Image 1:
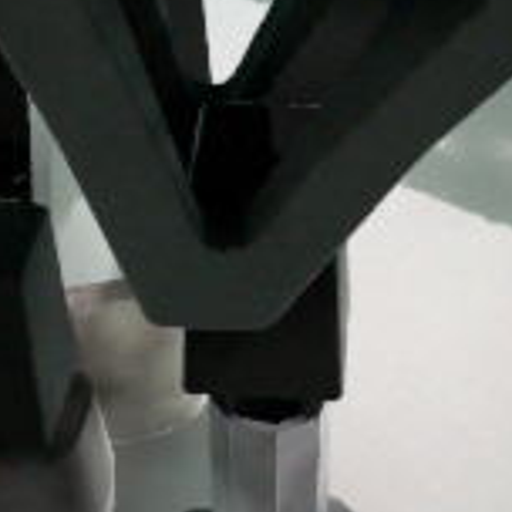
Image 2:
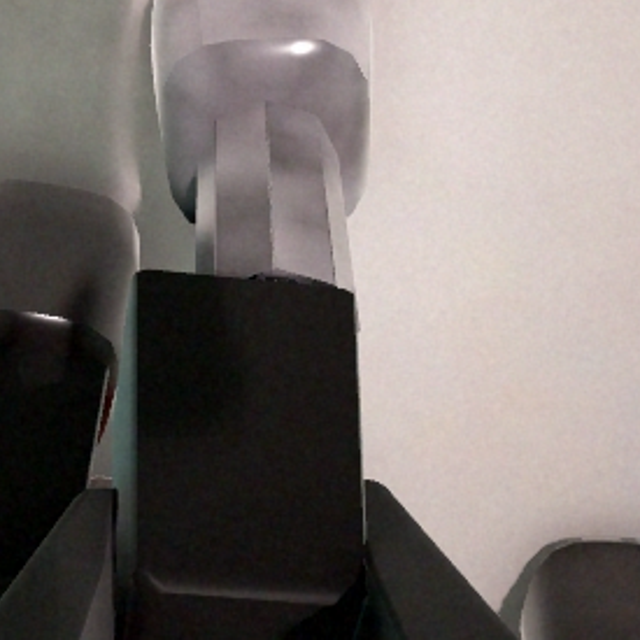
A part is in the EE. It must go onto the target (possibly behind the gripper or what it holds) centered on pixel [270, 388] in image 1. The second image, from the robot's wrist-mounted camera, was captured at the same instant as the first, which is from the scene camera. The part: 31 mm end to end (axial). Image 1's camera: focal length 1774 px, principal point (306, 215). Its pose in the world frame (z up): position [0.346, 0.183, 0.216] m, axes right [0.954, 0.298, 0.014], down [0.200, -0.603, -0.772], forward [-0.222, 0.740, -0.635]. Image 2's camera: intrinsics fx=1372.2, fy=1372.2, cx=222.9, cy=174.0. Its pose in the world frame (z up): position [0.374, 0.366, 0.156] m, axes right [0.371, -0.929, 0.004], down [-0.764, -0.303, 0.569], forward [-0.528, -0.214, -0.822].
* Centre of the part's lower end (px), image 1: (267, 341)
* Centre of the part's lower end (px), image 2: (230, 363)
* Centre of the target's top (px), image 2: (276, 332)
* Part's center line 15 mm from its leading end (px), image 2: (233, 491)
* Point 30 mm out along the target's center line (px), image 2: (291, 603)
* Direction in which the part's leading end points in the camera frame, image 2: [-0.01, -0.57, 0.82]
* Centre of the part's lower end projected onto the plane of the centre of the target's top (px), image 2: (230, 333)
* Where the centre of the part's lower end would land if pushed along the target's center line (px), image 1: (267, 364)

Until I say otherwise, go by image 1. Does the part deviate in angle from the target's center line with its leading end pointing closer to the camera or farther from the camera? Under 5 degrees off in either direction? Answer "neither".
neither

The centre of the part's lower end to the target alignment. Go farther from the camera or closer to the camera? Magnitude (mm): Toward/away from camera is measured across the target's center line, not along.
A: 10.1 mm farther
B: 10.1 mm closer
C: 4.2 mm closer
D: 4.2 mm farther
C

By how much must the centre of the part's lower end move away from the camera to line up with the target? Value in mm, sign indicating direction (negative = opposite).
-4.2

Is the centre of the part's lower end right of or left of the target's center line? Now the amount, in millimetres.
0.3 mm left

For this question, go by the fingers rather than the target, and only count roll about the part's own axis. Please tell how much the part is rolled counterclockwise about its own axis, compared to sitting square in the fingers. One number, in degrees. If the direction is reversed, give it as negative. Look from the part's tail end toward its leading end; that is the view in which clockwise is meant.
-9

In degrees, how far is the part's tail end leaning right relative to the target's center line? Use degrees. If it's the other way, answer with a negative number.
0
